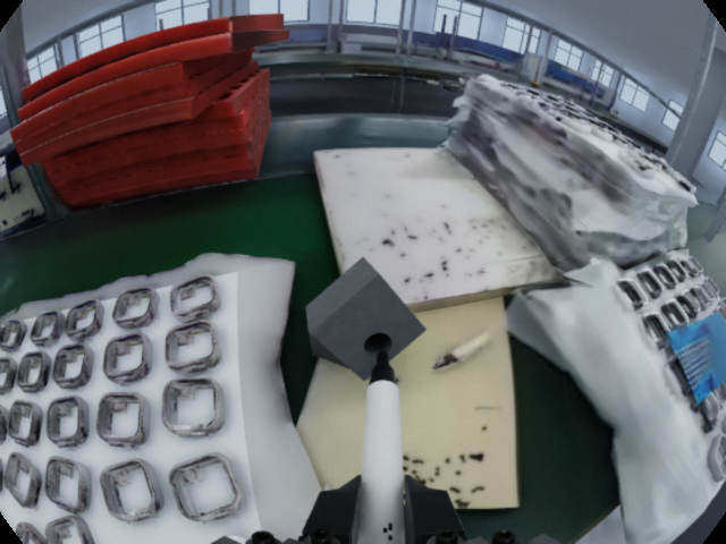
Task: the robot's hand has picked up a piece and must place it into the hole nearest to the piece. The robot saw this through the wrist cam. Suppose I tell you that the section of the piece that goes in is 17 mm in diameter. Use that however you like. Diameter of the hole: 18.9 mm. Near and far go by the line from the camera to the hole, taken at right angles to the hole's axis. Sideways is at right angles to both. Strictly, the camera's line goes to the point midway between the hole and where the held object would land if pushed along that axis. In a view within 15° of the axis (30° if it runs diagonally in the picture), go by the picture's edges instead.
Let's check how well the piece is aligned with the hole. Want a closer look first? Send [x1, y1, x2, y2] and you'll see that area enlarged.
[330, 280, 490, 440]
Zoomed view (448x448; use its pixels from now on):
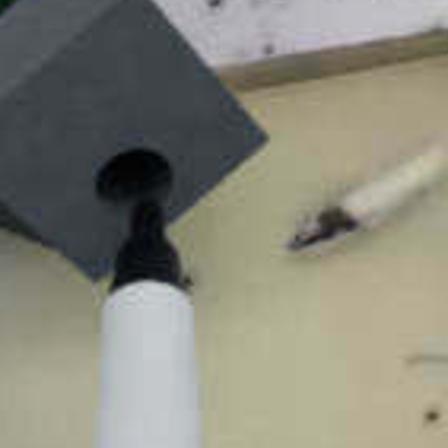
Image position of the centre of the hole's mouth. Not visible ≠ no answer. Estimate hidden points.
(134, 184)
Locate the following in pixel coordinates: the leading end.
(147, 201)
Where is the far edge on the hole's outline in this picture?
(150, 213)
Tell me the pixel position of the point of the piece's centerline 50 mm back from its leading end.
(147, 381)
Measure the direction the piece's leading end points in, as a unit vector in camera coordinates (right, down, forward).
[0.05, -0.43, 0.90]
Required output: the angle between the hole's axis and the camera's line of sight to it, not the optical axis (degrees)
34°
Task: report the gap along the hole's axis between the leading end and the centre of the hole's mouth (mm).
11 mm
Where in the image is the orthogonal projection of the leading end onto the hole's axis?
(147, 208)
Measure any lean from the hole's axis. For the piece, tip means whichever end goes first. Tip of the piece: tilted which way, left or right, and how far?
18° to the right
